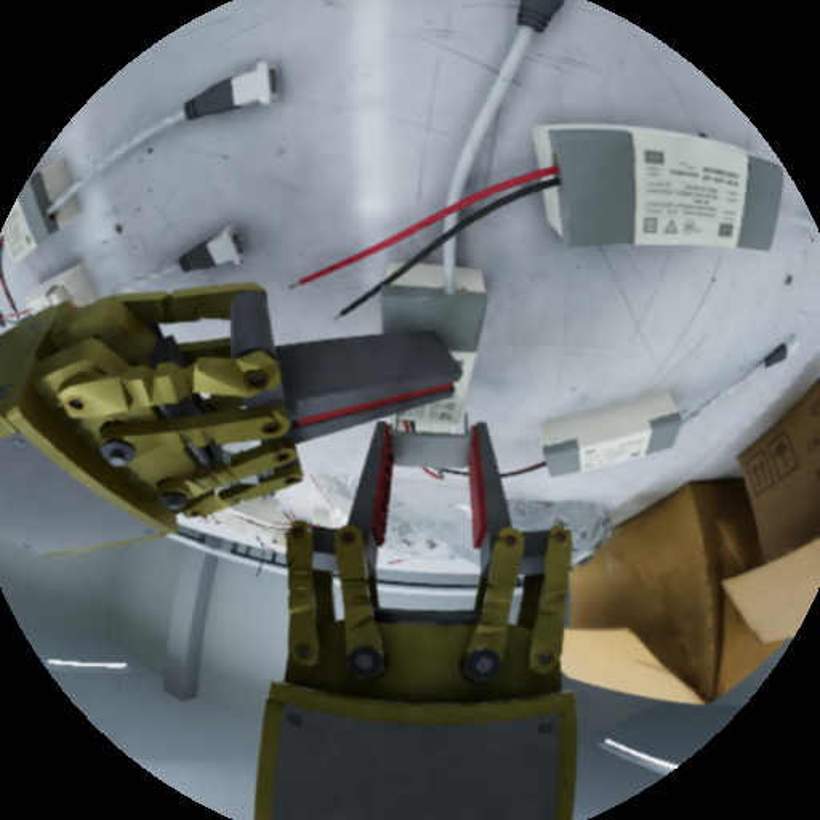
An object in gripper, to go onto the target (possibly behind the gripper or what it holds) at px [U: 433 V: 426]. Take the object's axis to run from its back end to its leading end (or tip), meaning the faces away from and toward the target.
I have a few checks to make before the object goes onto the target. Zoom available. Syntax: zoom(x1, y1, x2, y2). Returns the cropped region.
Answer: zoom(360, 350, 530, 520)
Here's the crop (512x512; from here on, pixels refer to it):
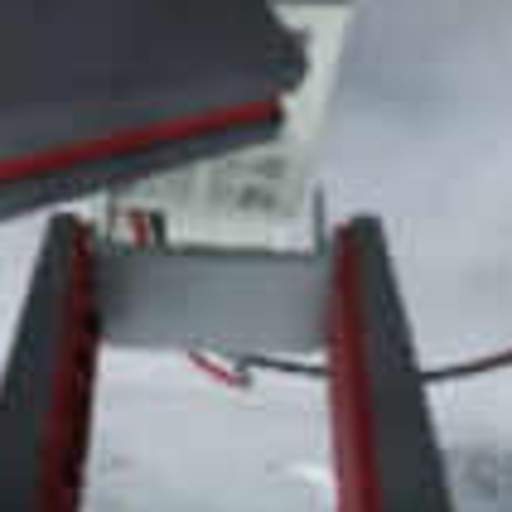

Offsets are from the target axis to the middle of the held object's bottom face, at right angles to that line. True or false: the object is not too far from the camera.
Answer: True

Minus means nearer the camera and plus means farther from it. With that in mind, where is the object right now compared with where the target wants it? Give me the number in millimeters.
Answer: -9.1 mm

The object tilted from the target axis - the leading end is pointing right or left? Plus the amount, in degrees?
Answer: 1° left

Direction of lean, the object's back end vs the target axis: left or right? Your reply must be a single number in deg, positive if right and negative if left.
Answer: 1

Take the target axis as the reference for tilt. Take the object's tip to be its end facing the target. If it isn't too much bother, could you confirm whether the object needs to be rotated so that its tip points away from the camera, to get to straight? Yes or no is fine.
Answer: No

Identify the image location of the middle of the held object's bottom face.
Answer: [215, 228]

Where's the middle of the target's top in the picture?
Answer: [219, 227]

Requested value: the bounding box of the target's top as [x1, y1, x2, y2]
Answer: [164, 203, 278, 249]

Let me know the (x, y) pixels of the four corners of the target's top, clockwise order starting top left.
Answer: [167, 203], [278, 212], [268, 249], [164, 241]

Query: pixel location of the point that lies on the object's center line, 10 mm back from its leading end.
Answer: [214, 271]

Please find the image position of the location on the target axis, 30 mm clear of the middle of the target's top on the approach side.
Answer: [212, 373]

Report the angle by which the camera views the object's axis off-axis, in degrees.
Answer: 46

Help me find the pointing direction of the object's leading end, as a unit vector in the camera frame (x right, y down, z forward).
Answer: [0.08, -0.69, 0.72]

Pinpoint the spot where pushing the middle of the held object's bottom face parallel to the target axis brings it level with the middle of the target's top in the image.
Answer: [217, 199]
